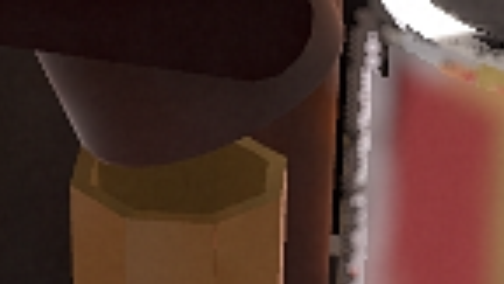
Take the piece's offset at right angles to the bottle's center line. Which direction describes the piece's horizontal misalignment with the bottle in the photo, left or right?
Right

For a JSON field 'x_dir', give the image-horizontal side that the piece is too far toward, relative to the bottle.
right

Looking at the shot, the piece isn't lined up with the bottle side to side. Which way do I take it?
Left

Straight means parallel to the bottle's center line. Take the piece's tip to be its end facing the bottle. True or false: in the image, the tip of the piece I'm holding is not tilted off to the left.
True

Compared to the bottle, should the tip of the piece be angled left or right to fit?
Left.
